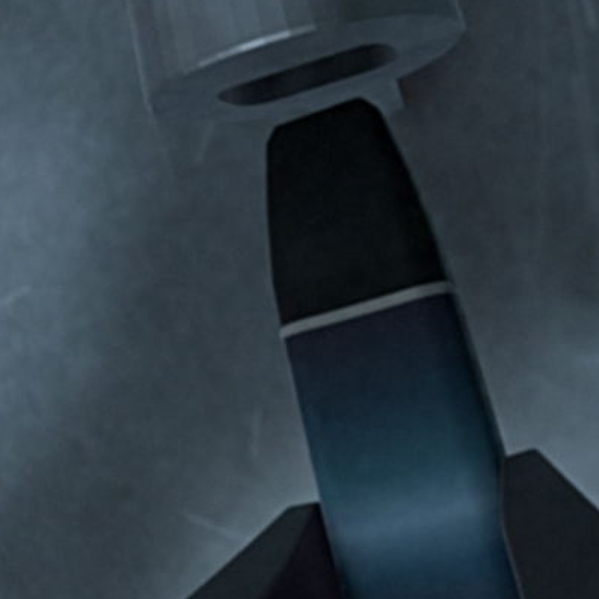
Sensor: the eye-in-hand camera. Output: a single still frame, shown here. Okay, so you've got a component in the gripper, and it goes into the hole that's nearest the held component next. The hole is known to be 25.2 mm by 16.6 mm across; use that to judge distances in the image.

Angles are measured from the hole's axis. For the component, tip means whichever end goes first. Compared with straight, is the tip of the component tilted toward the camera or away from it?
The tip is tilted 14.3° away from the camera.
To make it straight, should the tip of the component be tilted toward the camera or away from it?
The tip should be tilted 14.3° toward the camera.
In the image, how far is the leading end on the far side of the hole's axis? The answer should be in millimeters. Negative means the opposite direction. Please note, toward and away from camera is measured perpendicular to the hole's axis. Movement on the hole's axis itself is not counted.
-4
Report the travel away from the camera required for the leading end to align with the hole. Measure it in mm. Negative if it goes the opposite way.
4
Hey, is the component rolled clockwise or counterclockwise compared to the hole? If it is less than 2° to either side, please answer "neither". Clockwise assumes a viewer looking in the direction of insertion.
neither
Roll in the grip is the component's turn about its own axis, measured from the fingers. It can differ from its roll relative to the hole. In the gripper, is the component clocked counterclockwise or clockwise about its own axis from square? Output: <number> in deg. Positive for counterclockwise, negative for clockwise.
1.1
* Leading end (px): [320, 117]
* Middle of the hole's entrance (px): [309, 77]
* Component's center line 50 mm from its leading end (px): [418, 493]
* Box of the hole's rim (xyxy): [216, 43, 398, 106]
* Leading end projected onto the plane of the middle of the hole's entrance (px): [308, 71]
